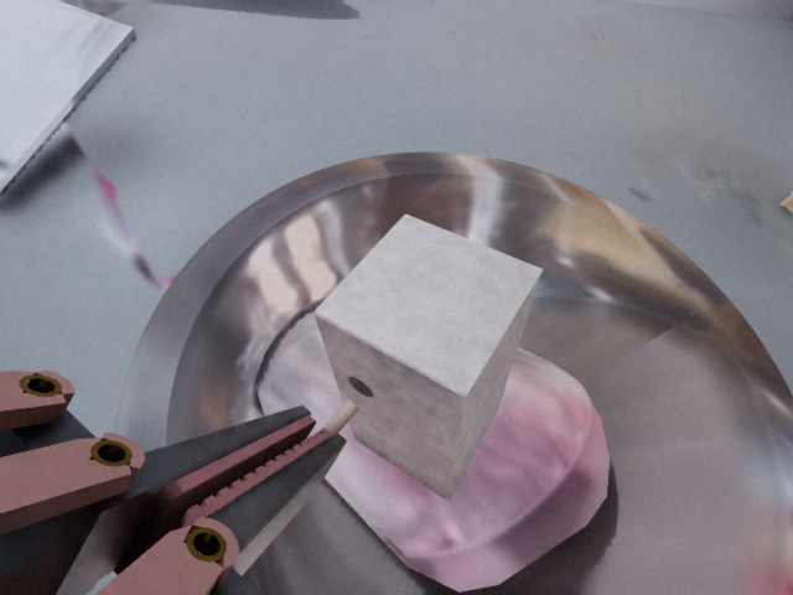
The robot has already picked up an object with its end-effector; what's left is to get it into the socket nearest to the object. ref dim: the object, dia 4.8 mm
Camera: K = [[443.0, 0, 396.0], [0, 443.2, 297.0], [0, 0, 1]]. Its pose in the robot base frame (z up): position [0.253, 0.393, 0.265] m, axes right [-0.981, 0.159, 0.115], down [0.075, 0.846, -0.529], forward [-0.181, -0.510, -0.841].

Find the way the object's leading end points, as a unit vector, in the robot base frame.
[-0.75, -0.63, 0.21]
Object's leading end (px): (353, 404)
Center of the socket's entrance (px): (360, 386)
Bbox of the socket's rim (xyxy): [347, 376, 373, 397]
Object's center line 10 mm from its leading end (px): (331, 428)
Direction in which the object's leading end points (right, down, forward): [0.65, -0.70, 0.28]
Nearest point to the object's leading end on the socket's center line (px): (350, 399)
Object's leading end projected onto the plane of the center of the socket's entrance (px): (363, 391)
